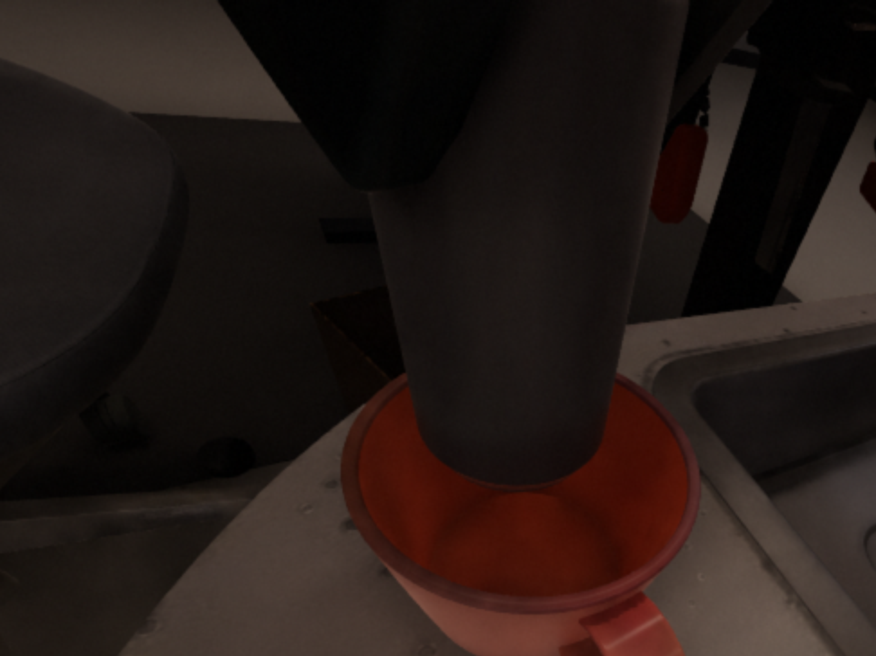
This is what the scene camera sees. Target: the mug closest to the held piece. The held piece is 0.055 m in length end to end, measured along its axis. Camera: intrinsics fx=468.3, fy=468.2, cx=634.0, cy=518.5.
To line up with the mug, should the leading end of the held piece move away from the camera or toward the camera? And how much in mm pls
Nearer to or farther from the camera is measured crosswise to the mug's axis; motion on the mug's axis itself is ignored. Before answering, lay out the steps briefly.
Bottom at (515, 436), mug at (537, 451)
Gap along the axis ≈ 1.4 mm
Pushed straight in, it lands at (514, 443)
Its miss has a component of 6.5 px away from the camera
Scale that way ≈ 4.39 px/mm
Offset = 6.5 / 4.39 = 1.5 mm
Answer: Toward, 1.5 mm
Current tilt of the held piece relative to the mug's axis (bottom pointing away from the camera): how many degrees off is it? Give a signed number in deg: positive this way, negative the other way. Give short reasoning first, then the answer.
Bottom at (515, 436)
30 mm back along its center line: (515, 242)
If it were straight, that would be at (518, 246)
The difference has a component of 3.5 px away from the camera
At about 4.23 px/mm, that's 3.5 / 4.23 = 0.8 mm
Its back end leans asin(0.8 / 30) = 2° that way, so its bottom points toward the camera
Answer: -2
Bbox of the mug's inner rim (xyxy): [356, 352, 689, 595]
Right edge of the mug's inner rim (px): (688, 462)
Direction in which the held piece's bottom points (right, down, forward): [-0.20, 0.60, 0.77]
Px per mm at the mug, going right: 6.2
